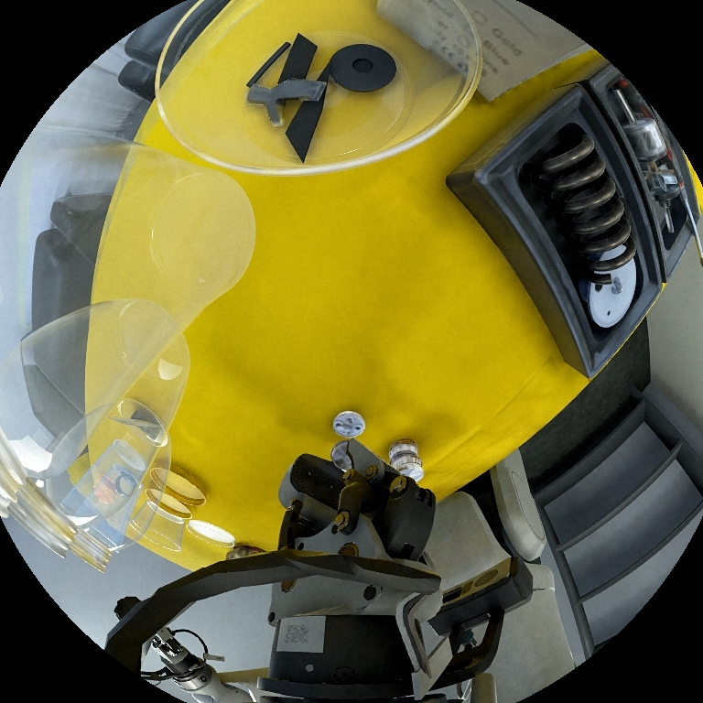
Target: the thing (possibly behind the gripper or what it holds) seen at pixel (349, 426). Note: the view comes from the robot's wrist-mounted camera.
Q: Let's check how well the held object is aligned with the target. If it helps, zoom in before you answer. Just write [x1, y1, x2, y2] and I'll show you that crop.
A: [300, 380, 400, 480]
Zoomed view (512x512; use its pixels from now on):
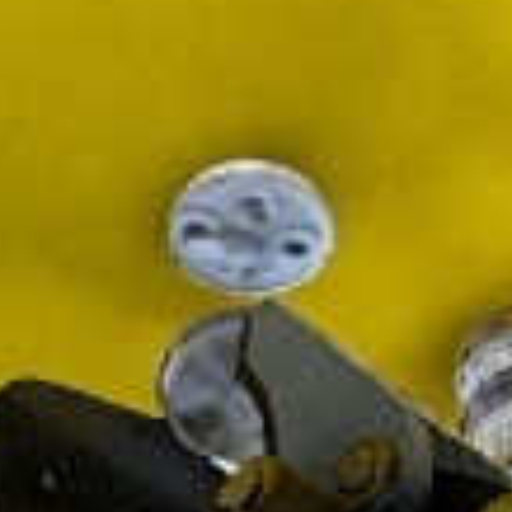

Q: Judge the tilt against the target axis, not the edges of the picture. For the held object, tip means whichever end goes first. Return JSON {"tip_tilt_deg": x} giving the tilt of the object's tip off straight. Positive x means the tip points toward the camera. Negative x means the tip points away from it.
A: {"tip_tilt_deg": -10}

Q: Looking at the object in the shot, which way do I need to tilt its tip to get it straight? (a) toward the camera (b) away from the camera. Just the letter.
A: a

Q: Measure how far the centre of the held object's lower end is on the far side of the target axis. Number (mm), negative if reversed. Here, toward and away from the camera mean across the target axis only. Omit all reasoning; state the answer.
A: -1.5

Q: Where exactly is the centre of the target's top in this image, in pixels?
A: [250, 241]

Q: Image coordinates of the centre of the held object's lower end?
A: [249, 376]

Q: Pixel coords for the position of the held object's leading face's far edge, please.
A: [248, 442]

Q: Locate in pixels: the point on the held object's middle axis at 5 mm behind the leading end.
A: [249, 398]

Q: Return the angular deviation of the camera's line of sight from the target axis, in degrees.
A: 45

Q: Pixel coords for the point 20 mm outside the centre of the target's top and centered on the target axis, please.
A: [249, 336]

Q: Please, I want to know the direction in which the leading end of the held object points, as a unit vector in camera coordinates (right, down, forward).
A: [-0.02, -0.31, 0.95]

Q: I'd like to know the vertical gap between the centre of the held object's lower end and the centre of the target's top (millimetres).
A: 29.0

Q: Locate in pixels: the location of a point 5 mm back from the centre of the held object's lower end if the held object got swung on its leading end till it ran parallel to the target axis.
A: [249, 403]

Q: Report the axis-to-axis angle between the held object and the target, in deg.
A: 10
